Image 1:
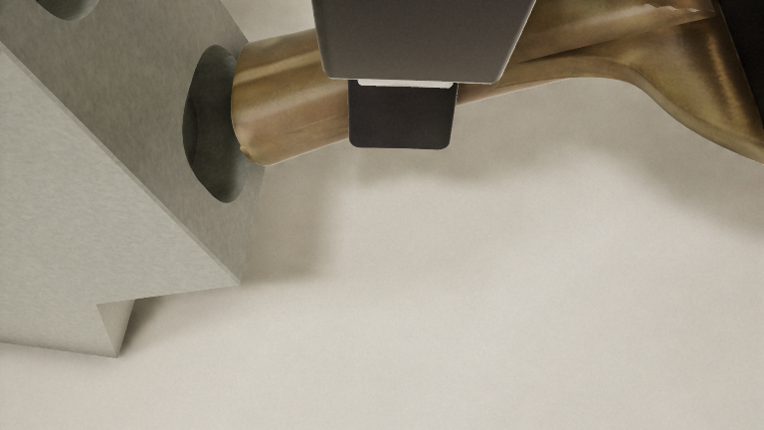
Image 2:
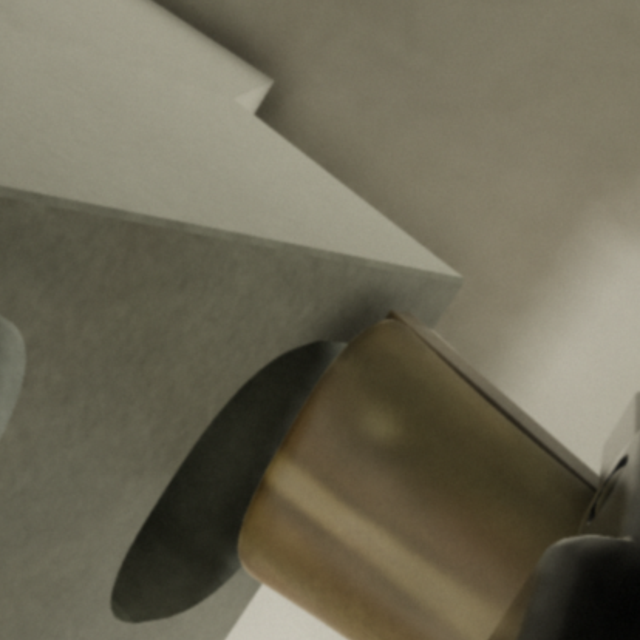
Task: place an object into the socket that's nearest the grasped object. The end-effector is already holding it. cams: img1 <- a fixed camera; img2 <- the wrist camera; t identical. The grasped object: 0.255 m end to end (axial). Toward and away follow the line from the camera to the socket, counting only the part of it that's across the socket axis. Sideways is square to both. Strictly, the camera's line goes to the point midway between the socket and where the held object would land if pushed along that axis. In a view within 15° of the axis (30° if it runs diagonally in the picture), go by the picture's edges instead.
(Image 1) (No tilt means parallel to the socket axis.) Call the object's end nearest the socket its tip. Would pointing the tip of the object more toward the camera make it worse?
Yes
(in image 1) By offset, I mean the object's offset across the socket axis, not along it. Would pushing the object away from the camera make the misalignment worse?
Yes
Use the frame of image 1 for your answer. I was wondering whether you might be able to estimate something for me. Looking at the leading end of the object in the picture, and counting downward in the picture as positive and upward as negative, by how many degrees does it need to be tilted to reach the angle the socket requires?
-3°
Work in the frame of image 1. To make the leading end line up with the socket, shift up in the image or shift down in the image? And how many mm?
down, 2.5 mm
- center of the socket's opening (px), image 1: (223, 122)
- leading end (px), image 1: (251, 104)
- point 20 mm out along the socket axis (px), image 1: (301, 105)
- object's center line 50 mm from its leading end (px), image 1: (452, 48)
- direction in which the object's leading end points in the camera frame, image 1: [-0.93, 0.20, 0.30]
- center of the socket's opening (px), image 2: (240, 485)
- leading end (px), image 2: (325, 438)
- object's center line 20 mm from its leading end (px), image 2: (467, 549)
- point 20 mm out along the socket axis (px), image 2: (370, 610)
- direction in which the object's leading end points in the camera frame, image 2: [-0.70, -0.50, 0.50]
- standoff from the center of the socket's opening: 3.2 mm
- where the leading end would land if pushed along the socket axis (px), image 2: (305, 420)
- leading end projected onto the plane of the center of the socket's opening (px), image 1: (240, 107)
